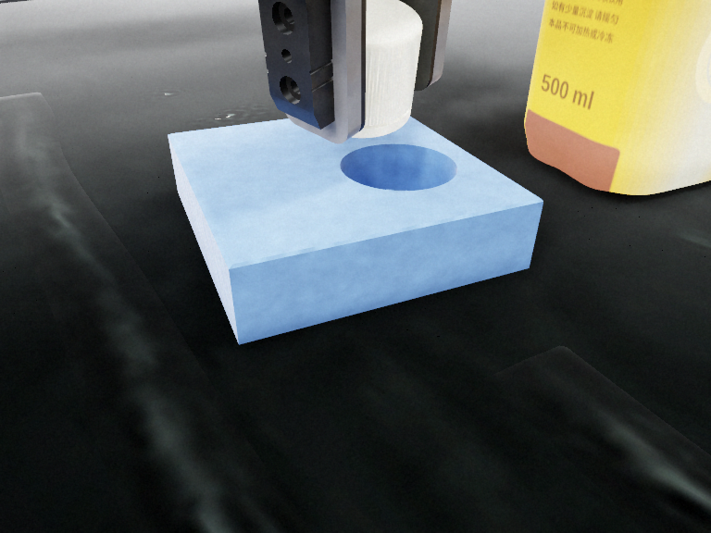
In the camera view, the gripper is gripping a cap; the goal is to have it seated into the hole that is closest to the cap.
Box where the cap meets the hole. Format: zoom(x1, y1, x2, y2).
zoom(180, 0, 530, 350)
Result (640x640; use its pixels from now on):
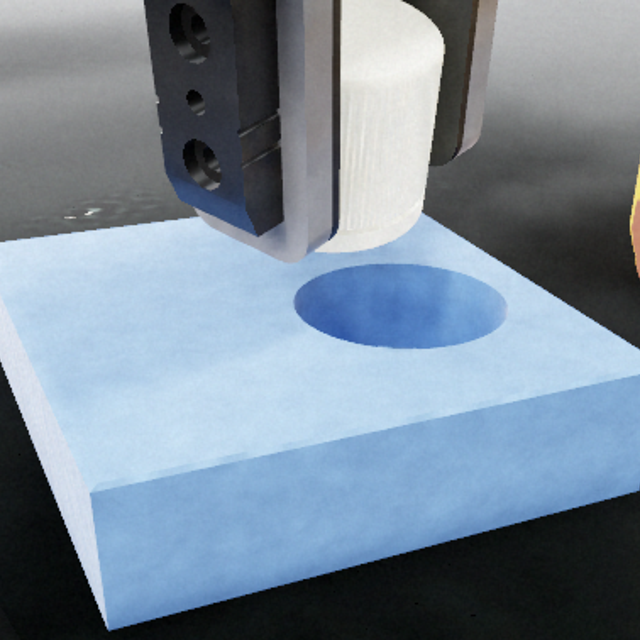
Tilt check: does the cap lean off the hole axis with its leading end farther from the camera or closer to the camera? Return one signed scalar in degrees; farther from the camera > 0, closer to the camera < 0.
15
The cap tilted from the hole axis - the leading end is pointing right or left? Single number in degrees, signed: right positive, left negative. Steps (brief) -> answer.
Leading end at x=326, y=196
10 mm back along its center line: x=330, y=135
If it were straight, that would be at x=327, y=128
The difference has a component of 3.5 px right
At about 6.9 px/mm, that's 3.5 / 6.9 = 0.5 mm
Its rear end leans asin(0.5 / 10) = 3° that way, so its leading end points left
Answer: -3
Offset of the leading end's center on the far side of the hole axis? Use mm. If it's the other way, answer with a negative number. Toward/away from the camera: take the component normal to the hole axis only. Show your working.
Leading end at x=326, y=196, hole at x=400, y=302
Gap along the axis ≈ 13.1 mm
Pushed straight in, it lands at x=325, y=278
Its miss has a component of 21.9 px farther from the camera
Scale that way ≈ 2.51 px/mm
Offset = 21.9 / 2.51 = 8.7 mm
Answer: 8.7
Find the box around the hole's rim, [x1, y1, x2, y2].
[293, 263, 508, 348]
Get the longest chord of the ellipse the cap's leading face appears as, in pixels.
192 px
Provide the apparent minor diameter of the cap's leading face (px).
107 px
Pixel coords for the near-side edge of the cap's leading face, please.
x=320, y=252
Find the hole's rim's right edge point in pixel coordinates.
x=507, y=305
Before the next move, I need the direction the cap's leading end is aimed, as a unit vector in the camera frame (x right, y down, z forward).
[-0.05, 0.66, 0.75]
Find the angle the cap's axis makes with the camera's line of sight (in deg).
58°
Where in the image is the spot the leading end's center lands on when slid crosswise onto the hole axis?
x=405, y=217
